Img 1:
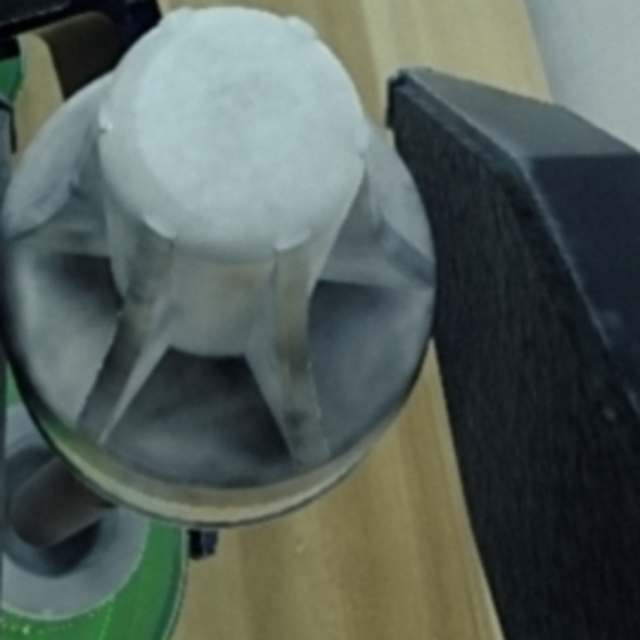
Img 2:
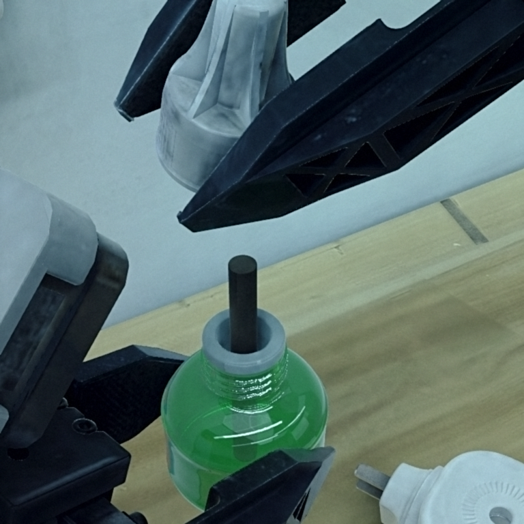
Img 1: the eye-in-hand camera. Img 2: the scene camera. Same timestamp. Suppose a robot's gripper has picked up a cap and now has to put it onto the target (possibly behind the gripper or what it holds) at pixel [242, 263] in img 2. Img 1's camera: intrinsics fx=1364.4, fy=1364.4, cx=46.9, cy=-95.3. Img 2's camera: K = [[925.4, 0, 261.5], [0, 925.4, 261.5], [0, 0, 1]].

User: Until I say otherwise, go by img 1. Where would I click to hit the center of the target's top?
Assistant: (107, 465)
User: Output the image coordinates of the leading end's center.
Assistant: (203, 312)
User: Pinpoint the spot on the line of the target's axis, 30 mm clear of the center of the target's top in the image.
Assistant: (210, 393)
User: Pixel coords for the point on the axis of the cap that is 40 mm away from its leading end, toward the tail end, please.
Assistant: (232, 126)
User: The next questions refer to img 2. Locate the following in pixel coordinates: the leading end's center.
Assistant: (222, 149)
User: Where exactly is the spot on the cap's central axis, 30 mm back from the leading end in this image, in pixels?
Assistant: (245, 36)
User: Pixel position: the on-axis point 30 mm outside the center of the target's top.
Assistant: (239, 156)
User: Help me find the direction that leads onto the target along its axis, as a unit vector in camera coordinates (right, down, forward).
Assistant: [0.01, 0.76, 0.65]
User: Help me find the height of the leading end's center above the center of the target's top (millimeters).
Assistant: 34.3 mm
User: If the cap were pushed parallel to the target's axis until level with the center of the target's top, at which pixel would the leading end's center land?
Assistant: (227, 273)
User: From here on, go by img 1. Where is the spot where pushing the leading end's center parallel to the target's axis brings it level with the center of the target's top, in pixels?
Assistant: (89, 411)
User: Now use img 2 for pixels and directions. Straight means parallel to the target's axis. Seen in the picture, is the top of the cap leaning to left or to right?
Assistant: right
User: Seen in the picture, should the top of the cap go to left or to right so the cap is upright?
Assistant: left
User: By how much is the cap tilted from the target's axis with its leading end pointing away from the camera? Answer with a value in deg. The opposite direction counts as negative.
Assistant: 13
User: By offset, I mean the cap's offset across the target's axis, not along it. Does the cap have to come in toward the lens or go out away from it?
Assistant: out
